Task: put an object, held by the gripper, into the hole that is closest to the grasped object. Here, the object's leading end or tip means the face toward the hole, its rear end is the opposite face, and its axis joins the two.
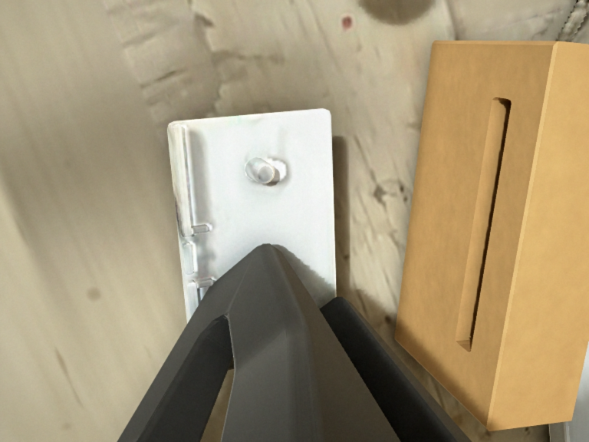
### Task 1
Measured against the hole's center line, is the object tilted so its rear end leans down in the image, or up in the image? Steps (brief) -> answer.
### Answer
Leading end at (333, 233)
20 mm back along its center line: (222, 251)
If it were straight, that would be at (220, 234)
The difference has a component of 16.6 px down in the image
At about 6.07 px/mm, that's 16.6 / 6.07 = 2.7 mm
Its rear end leans asin(2.7 / 20) = 8° that way, so its leading end points up in the image
So: down
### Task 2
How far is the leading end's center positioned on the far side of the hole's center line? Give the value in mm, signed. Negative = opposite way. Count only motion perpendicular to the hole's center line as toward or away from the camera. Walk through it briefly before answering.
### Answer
Leading end at (333, 233), hole at (481, 229)
Gap along the axis ≈ 27.3 mm
Pushed straight in, it lands at (467, 231)
Its miss has a component of 13.3 px away from the camera
Scale that way ≈ 3.15 px/mm
Offset = 13.3 / 3.15 = 4.2 mm
So: 4.2
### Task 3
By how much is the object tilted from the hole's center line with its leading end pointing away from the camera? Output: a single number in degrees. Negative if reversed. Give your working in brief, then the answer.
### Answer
Leading end at (333, 233)
20 mm back along its center line: (222, 251)
If it were straight, that would be at (220, 234)
The difference has a component of 0.5 px toward the camera
At about 1.23 px/mm, that's 0.5 / 1.23 = 0.4 mm
Its rear end leans asin(0.4 / 20) = 1° that way, so its leading end points away from the camera
So: 1
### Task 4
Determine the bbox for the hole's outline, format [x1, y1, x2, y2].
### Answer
[454, 96, 512, 354]
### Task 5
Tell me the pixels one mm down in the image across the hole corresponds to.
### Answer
5.5
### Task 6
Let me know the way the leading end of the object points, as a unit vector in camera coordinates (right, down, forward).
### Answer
[0.93, -0.14, 0.33]
